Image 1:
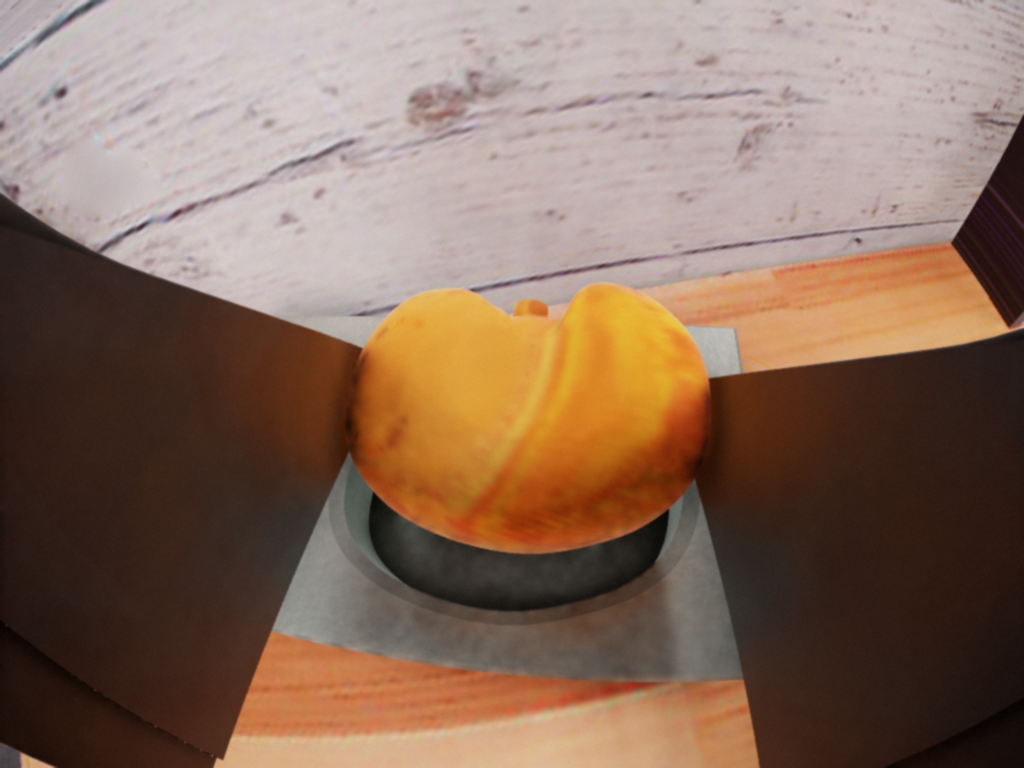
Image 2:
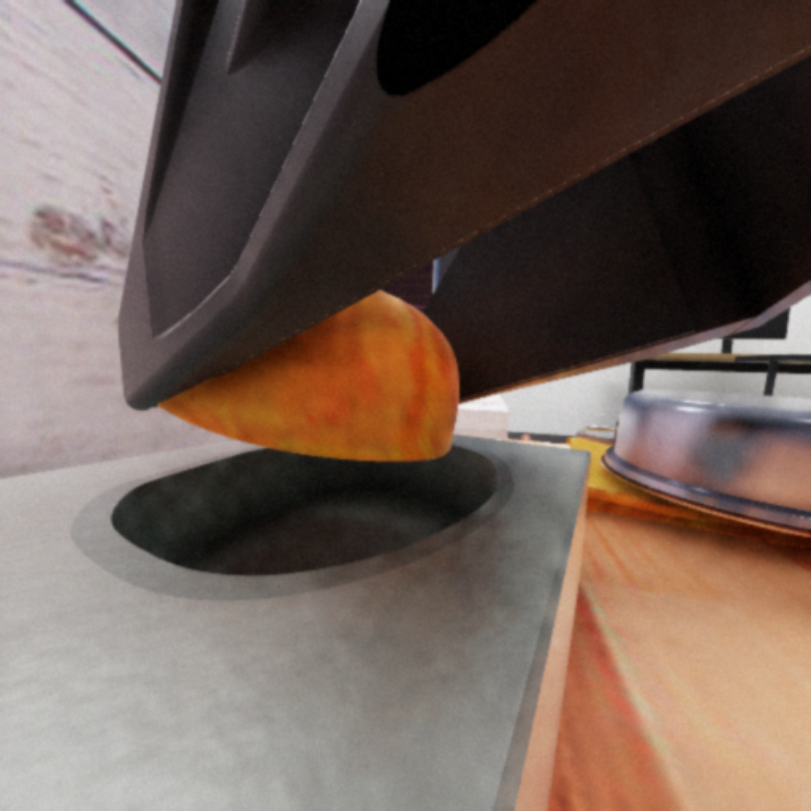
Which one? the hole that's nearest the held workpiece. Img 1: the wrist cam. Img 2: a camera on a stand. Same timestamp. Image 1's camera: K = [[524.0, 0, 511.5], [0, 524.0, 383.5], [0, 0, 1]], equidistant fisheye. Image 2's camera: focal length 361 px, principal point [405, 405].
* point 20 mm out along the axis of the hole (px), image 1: [498, 436]
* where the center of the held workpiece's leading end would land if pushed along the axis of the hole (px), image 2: [327, 459]
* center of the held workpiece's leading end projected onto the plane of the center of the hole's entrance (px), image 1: [531, 442]
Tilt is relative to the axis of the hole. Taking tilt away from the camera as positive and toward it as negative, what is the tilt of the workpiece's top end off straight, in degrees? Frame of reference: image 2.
-3°
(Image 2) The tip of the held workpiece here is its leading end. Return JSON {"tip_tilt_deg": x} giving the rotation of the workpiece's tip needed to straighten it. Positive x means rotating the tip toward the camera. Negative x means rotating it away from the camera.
{"tip_tilt_deg": 3}
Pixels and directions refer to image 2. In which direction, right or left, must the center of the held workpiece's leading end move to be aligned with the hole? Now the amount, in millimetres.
right, 4.0 mm
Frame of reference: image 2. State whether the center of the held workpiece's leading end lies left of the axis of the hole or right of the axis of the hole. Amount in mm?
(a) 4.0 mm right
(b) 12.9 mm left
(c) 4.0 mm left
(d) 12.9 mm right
c
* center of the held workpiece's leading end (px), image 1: [528, 423]
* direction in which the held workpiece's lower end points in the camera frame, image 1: [-0.02, 0.28, 0.96]
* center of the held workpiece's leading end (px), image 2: [328, 416]
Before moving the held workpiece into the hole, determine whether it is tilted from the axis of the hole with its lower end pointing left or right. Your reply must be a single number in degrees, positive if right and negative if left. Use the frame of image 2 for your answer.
-15
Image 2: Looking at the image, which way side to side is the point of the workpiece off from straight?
Left
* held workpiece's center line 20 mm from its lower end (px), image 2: [357, 317]
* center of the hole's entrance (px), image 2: [349, 470]
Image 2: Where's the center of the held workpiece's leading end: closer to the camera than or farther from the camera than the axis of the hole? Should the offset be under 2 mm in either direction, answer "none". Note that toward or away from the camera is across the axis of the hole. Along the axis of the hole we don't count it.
farther
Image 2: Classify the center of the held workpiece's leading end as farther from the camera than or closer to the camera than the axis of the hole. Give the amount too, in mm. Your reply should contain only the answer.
farther, 7.7 mm
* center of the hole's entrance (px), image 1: [510, 478]
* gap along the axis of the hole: 8.7 mm
